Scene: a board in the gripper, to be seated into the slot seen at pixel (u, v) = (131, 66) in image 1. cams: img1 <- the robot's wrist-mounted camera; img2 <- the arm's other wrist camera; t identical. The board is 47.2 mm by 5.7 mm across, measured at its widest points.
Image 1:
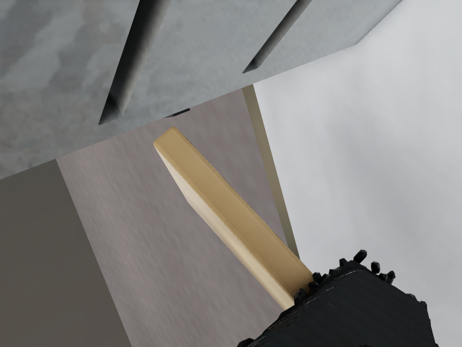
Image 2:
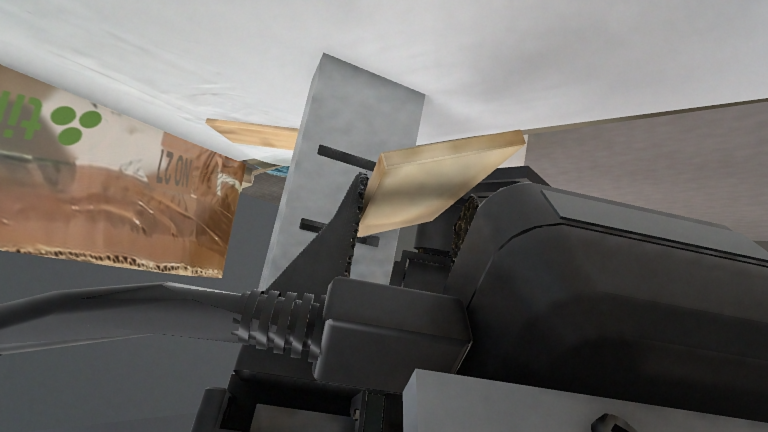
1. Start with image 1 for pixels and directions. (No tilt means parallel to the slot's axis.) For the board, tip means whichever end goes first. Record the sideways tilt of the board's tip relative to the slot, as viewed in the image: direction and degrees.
Left, 12°
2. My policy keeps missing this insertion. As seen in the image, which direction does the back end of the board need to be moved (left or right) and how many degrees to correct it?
Left, 12 degrees
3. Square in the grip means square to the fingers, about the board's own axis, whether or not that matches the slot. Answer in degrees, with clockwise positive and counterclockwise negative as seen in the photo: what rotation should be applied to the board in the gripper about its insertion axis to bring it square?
+24°
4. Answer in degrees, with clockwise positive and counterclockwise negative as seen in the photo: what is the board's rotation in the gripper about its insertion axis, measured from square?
-24°
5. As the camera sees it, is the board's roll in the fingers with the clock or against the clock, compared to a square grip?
against the clock
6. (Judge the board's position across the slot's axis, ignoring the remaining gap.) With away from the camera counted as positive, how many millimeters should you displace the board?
-25 mm
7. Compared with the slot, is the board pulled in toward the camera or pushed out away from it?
Pushed out
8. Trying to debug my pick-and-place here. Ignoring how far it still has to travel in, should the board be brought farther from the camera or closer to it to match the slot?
Closer
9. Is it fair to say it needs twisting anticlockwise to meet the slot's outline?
No
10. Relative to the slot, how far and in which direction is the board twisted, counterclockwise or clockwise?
It's twisted 24° counterclockwise.
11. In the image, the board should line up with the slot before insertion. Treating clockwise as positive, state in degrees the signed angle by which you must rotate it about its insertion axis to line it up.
+24°
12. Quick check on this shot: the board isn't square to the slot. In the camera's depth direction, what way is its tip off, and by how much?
Away from the camera, 9°
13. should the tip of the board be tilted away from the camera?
no
